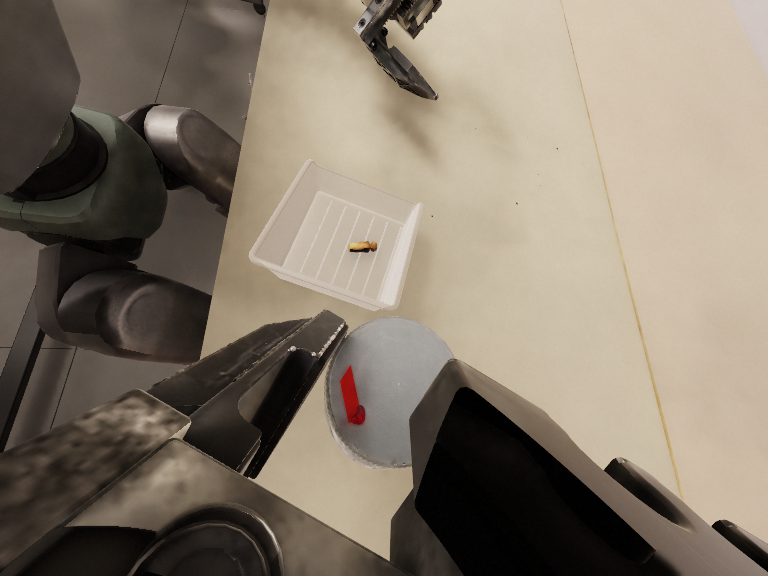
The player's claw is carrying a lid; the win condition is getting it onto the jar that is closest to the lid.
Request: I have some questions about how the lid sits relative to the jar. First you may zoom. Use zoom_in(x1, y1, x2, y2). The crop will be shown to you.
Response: zoom_in(220, 210, 540, 530)
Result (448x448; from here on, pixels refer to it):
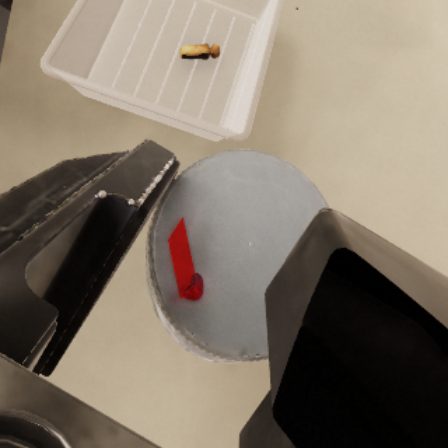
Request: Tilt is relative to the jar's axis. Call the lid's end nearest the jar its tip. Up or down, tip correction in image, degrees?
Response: Up 8°
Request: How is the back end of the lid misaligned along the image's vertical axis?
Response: Tilted up
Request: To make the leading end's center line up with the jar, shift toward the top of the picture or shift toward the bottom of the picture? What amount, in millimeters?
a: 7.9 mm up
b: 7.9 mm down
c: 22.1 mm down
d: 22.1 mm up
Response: b
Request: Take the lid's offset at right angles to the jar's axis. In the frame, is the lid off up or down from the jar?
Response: up
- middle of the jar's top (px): (237, 275)
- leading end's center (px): (241, 246)
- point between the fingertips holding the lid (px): (248, 238)
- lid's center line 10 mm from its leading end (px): (252, 243)
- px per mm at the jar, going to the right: 3.5
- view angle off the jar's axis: 14°
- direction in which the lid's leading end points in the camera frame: [-0.24, 0.38, 0.89]
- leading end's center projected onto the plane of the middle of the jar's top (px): (238, 244)
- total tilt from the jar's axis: 8°
